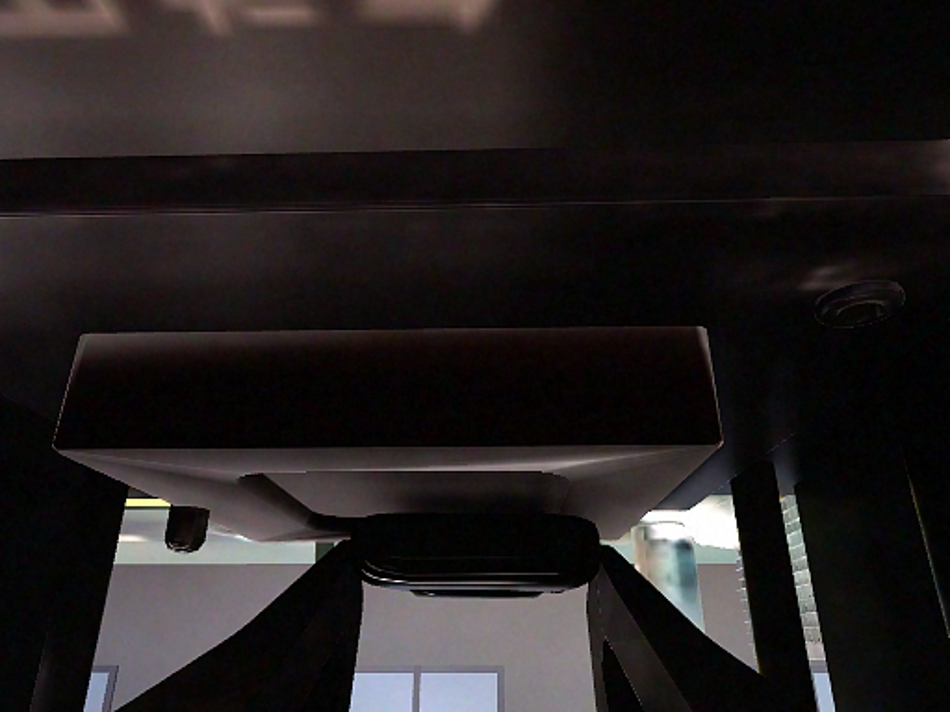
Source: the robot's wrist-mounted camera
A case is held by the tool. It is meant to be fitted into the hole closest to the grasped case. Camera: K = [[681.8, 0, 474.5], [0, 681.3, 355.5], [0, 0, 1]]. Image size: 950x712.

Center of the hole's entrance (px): (416, 508)
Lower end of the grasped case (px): (477, 528)
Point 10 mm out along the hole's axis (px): (414, 571)
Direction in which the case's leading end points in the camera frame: [0.01, -0.94, 0.35]
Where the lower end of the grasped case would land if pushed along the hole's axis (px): (477, 516)
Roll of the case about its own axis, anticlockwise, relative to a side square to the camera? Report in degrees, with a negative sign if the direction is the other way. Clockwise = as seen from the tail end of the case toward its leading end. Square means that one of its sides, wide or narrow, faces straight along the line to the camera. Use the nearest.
1.7
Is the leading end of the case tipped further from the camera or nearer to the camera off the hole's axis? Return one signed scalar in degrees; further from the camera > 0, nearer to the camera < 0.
-3.1
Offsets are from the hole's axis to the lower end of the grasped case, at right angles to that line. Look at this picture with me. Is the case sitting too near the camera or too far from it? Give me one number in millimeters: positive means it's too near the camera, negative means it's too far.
-6.8 mm
